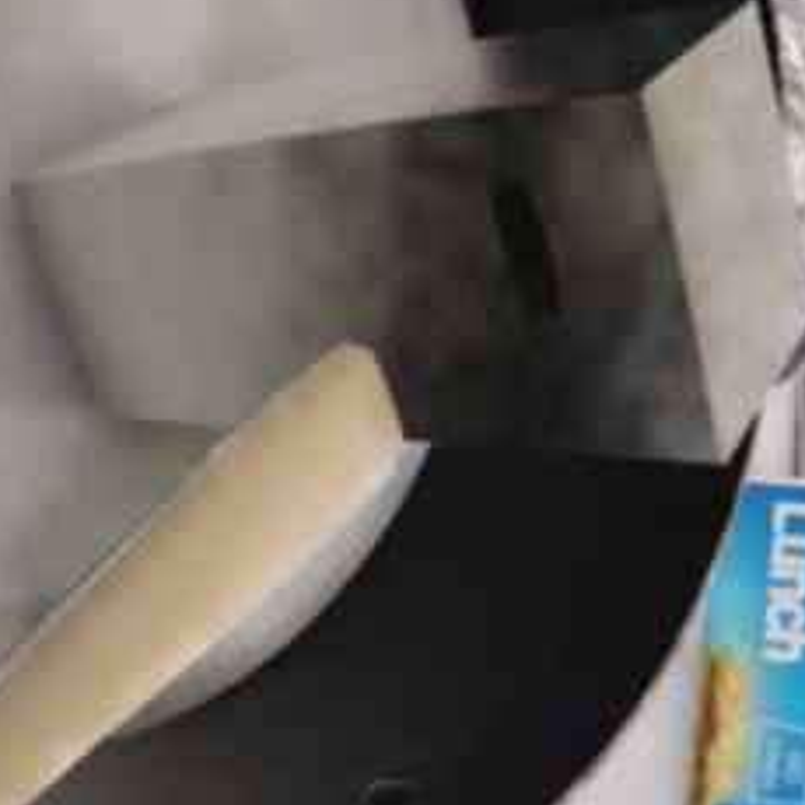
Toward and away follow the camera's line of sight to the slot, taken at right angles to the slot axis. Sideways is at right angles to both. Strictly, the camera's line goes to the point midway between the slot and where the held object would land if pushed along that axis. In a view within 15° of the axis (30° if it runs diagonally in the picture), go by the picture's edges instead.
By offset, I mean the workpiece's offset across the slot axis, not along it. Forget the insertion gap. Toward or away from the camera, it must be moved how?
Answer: Toward the camera
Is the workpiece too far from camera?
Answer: Yes
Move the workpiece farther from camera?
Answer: No
